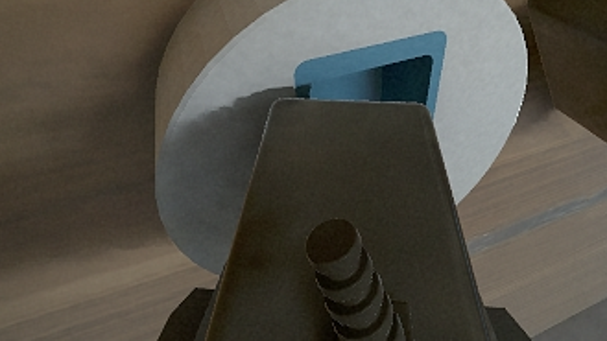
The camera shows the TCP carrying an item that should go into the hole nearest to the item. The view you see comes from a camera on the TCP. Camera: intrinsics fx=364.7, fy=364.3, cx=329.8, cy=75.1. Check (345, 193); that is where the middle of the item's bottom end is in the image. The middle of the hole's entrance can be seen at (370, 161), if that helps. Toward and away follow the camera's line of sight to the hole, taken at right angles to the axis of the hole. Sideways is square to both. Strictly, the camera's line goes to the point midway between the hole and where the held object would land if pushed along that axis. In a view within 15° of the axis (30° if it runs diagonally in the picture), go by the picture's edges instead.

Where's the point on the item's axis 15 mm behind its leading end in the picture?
(344, 258)
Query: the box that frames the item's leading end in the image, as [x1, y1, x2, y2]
[272, 93, 429, 261]
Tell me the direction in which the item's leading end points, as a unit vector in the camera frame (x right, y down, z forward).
[0.05, -0.57, 0.82]
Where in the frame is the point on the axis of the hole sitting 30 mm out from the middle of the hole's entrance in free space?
(440, 266)
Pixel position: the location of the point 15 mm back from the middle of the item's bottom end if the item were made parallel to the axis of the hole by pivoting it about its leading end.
(376, 251)
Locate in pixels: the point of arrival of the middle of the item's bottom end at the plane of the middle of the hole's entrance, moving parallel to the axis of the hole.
(330, 165)
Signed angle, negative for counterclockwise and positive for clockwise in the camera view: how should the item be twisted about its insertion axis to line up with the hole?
-2°
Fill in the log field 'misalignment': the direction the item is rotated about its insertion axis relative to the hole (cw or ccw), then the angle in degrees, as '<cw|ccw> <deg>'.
cw 2
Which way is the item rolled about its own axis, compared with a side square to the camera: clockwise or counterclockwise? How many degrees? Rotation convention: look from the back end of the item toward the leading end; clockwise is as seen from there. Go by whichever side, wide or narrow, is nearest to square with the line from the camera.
1° clockwise
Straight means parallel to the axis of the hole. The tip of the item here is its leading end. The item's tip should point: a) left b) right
a
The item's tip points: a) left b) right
b
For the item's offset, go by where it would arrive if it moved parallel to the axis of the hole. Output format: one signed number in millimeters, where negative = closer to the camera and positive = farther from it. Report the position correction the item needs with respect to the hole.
7.2
